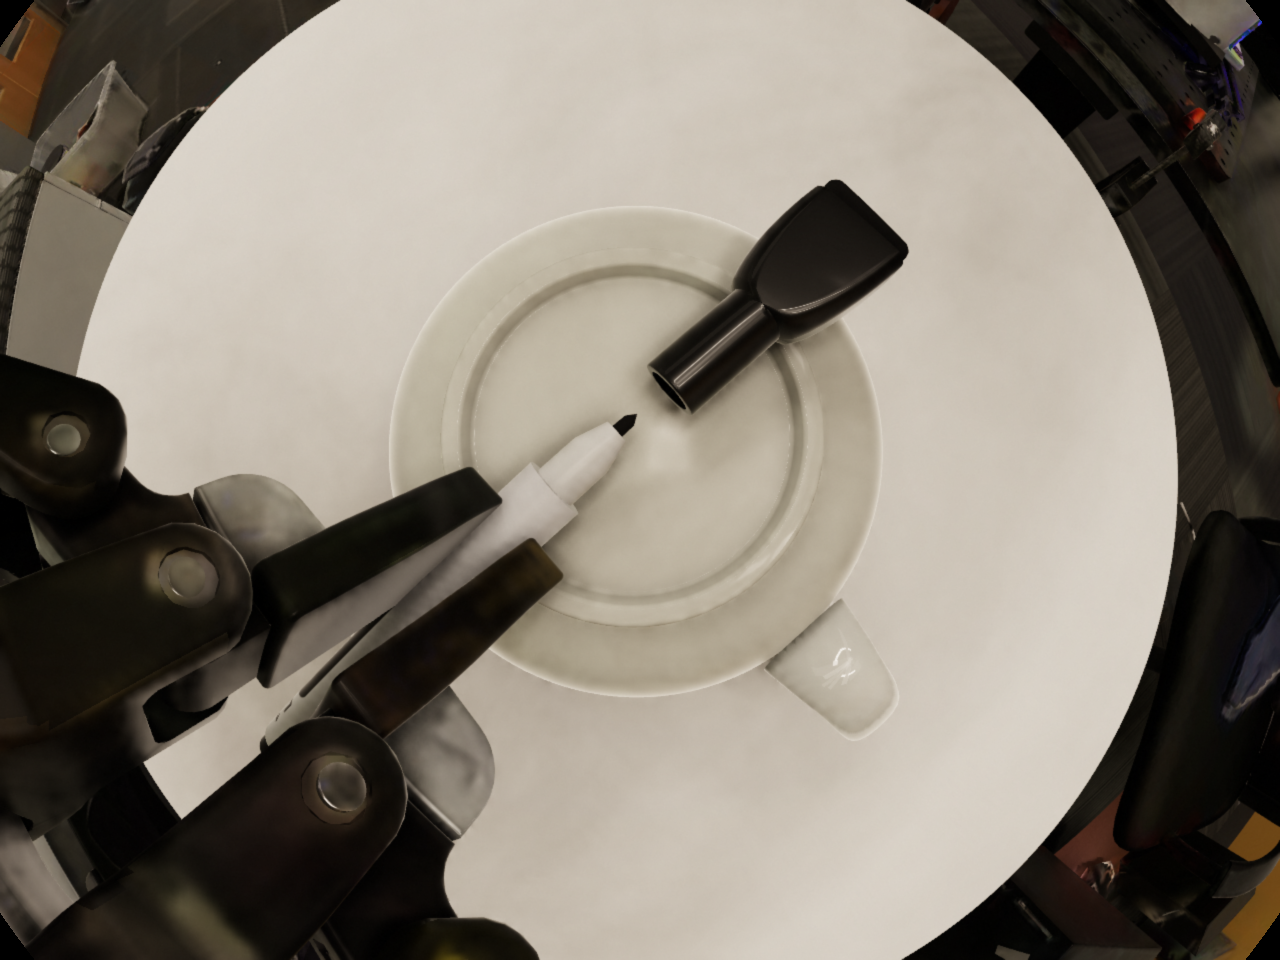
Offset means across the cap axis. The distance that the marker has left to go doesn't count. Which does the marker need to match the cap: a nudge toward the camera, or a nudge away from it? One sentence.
It needs a nudge away from the camera.
